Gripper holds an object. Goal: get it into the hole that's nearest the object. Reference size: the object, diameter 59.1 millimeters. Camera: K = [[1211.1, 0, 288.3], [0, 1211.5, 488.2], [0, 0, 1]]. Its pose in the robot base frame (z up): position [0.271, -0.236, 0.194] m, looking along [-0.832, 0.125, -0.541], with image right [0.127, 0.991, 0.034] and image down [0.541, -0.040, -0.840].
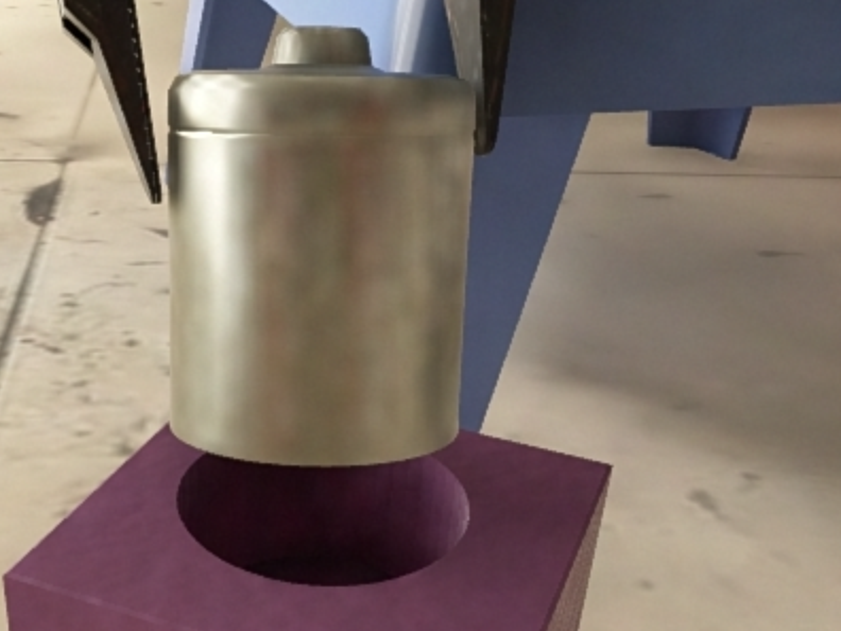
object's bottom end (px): (313, 425)
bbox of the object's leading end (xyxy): [169, 391, 458, 466]
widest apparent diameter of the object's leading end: 289 px
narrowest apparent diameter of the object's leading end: 74 px
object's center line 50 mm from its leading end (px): (319, 174)
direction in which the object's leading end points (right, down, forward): [-0.02, 0.95, 0.31]
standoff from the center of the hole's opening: 17.5 mm
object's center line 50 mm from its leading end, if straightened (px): (325, 188)
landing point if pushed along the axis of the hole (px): (309, 496)

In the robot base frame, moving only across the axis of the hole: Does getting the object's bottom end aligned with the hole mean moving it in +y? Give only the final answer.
yes

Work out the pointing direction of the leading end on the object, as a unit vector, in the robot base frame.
[0.26, -0.02, -0.97]

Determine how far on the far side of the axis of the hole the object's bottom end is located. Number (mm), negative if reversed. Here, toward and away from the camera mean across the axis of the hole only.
0.2

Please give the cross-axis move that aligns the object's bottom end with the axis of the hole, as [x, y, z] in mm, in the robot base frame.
[0.7, 2.7, 0.0]

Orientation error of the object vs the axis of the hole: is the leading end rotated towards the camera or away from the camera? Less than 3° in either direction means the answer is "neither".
towards

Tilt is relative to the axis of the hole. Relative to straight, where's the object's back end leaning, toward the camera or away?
It's leaning away from the camera.

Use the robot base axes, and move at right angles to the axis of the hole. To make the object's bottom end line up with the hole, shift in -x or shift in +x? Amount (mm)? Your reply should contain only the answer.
+x, 0.7 mm
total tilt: 15°
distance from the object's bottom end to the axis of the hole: 2.8 mm
